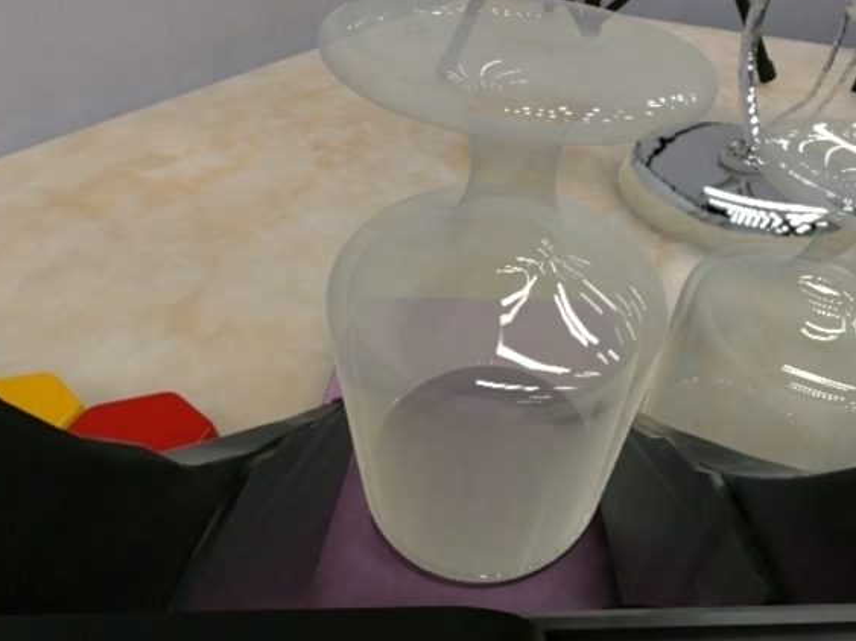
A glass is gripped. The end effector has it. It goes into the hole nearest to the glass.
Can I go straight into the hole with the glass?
No. Tilt the glass's upper end 3° left, pivoting on its leading end. Then push it straight in.
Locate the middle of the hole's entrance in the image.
(486,456)
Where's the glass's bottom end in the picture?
(487,452)
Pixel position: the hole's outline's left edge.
(363,462)
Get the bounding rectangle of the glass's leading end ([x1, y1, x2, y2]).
[364, 361, 602, 582]
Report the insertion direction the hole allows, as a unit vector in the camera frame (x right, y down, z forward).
[-0.07, 0.77, 0.63]
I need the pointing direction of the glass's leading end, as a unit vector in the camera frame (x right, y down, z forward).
[-0.12, 0.76, 0.64]
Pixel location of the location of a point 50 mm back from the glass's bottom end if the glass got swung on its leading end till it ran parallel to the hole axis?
(486,332)
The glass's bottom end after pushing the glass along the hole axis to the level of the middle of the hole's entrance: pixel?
(487,456)
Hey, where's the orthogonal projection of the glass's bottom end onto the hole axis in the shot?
(486,453)
